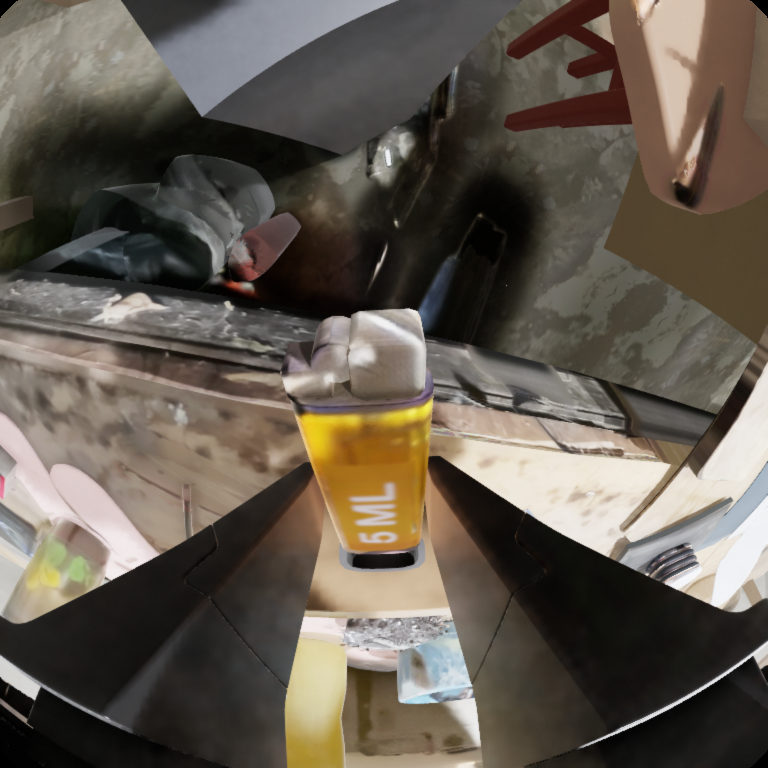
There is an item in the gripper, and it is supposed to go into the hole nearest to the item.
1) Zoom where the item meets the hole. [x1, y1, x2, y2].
[150, 300, 490, 640]
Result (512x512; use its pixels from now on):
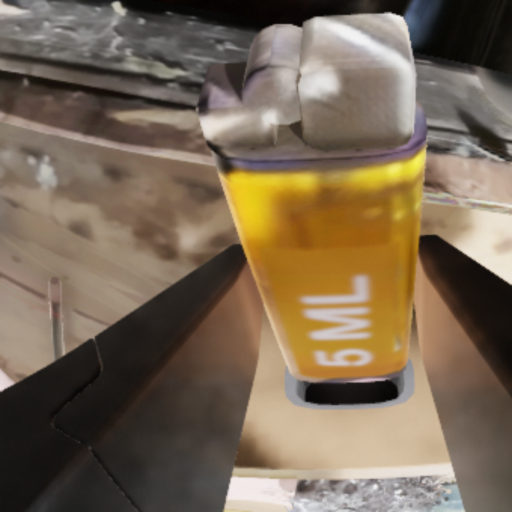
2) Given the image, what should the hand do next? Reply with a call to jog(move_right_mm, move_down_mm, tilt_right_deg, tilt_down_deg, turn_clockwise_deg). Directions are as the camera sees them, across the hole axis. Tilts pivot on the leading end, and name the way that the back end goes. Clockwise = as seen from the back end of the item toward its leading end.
jog(-0.2, -0.1, 1, 7, 0)
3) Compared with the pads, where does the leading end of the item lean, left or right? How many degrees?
0.3 degrees left
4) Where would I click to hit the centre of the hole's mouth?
(349, 379)
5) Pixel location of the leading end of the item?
(347, 360)
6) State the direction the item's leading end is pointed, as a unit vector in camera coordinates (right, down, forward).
[0.04, 0.73, 0.68]
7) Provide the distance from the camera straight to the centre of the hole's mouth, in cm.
14.4 cm
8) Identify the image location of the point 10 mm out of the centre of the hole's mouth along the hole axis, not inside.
(348, 370)
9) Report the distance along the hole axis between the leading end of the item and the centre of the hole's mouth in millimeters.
Hard to tell from nearly end-on: about 11 to 26 mm. A look from the side would help.
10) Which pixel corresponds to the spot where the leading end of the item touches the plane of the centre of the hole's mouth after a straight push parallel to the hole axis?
(350, 380)
